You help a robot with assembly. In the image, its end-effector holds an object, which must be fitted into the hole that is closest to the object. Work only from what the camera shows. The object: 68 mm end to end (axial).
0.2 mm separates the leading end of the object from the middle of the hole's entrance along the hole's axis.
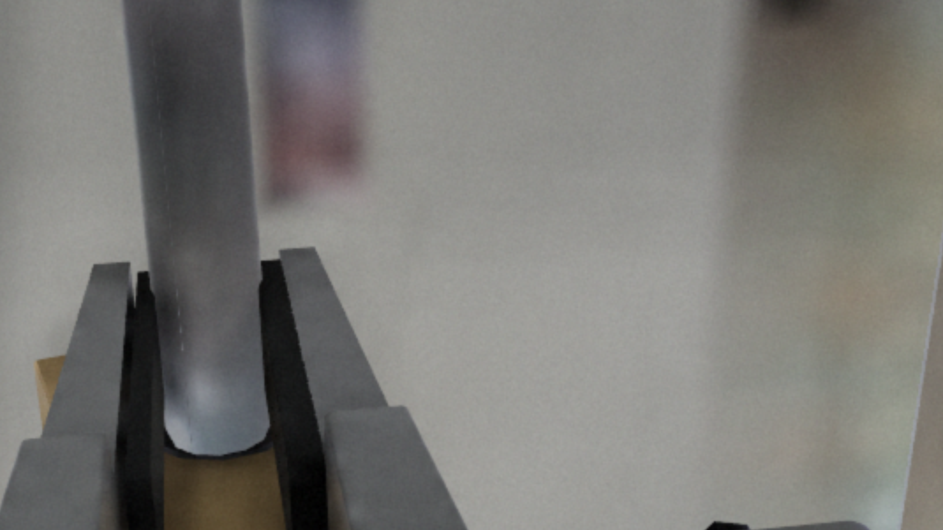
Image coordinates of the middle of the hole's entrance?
[221, 422]
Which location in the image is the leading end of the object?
[220, 435]
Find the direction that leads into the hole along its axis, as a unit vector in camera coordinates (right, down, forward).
[0.05, 0.94, 0.34]
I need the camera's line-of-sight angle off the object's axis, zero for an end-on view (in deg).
63.1
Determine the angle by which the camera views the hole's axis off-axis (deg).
63.7
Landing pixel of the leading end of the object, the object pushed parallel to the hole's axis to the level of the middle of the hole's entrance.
[220, 437]
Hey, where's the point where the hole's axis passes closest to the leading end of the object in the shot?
[221, 420]
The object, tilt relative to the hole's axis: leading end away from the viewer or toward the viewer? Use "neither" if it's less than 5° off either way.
neither
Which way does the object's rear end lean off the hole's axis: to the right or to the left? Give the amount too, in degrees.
0.4° left
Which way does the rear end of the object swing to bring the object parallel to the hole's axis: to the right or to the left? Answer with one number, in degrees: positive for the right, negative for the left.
0.4
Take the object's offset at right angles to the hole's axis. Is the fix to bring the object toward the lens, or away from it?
Away from the lens, 3.7 mm.
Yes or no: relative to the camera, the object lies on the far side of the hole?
No
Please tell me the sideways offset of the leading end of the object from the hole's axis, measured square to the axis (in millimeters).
3.7
